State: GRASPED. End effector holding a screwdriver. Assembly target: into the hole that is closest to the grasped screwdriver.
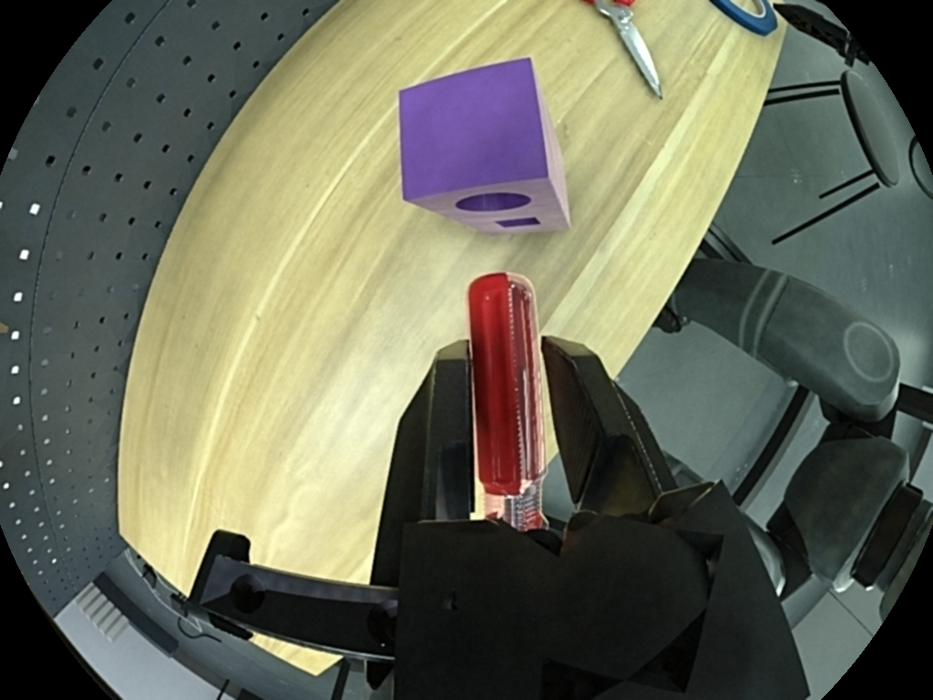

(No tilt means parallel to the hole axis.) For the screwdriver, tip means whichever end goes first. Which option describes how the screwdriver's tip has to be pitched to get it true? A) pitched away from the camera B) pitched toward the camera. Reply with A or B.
B

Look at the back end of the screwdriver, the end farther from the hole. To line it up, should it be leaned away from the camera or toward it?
Away
